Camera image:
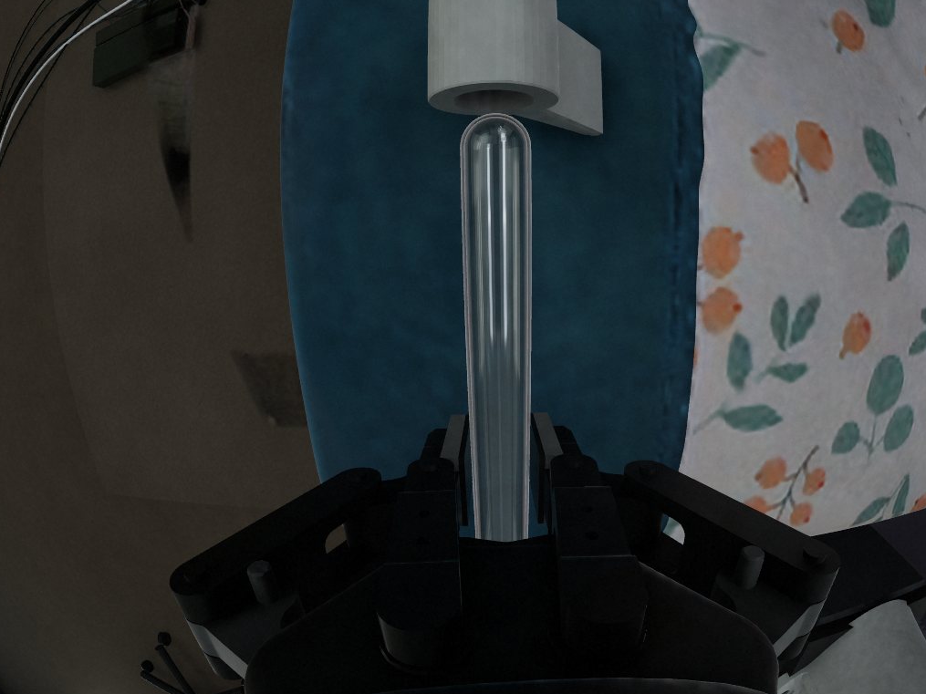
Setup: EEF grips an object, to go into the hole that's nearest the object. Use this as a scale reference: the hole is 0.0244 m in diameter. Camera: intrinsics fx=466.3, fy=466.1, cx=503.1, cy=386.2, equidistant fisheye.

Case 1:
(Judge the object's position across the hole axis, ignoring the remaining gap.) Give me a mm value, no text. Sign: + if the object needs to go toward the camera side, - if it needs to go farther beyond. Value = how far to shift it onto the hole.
-8.0
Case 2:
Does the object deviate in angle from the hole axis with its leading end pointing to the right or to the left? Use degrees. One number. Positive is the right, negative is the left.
0
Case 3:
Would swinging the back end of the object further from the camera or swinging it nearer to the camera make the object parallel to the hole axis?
Nearer
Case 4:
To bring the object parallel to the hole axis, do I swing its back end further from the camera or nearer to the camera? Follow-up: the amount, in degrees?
Nearer, 3 degrees
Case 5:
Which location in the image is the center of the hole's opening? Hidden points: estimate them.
[493, 101]
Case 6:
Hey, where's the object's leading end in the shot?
[495, 113]
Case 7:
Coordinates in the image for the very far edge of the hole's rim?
[493, 110]
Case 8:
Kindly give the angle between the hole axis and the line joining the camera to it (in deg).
74 degrees
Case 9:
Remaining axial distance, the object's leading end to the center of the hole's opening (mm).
6.1 mm
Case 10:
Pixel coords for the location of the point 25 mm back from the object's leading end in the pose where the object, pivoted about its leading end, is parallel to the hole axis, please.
[496, 199]
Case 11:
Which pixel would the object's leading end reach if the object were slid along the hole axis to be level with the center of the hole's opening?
[494, 93]
